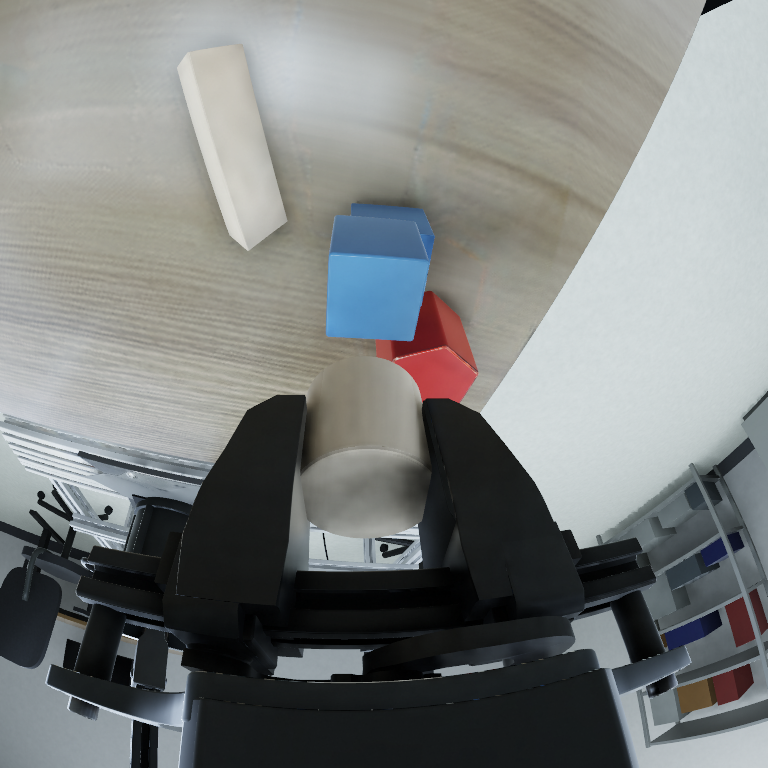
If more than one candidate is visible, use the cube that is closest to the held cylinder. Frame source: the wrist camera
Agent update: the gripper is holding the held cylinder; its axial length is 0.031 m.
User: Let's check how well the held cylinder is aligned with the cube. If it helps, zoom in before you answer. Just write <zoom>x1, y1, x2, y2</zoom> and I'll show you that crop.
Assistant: <zoom>140, 160, 560, 580</zoom>
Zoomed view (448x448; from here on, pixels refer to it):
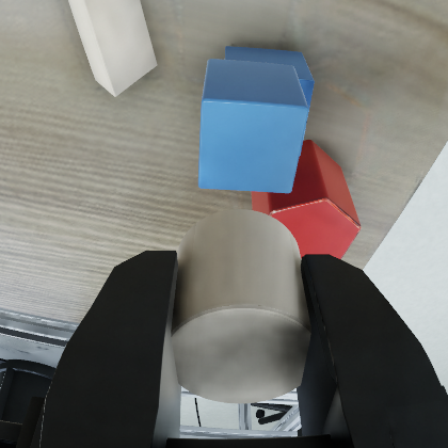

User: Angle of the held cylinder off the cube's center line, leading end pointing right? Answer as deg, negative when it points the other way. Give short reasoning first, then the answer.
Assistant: Leading end at (238, 260)
30 mm back along its center line: (241, 360)
If it were straight, that would be at (242, 375)
The difference has a component of 0.9 px right
At about 5.32 px/mm, that's 0.9 / 5.32 = 0.2 mm
Its back end leans asin(0.2 / 30) = 0° that way
Final answer: 0

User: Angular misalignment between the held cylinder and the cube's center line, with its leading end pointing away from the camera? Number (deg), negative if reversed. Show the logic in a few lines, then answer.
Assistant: If it were straight, the held cylinder would be seen about 48° from end-on
It's seen about 38° from end-on
Its back end leans 48 - 38 = 10° toward the camera, so its leading end points away from the camera
Final answer: 10

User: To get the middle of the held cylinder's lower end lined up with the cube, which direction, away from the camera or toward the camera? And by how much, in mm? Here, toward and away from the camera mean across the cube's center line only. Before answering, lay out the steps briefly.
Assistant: Leading end at (238, 260), cube at (250, 150)
Gap along the axis ≈ 26.9 mm
Pushed straight on, it lands at (236, 189)
Its miss has a component of 38.7 px away from the camera
Scale that way ≈ 2.95 px/mm
Offset = 38.7 / 2.95 = 13.1 mm
Final answer: Toward, 13.1 mm
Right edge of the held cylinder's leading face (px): (299, 257)
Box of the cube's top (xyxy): [197, 98, 310, 195]
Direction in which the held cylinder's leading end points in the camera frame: [-0.06, -0.57, 0.82]
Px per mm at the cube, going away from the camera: 3.1
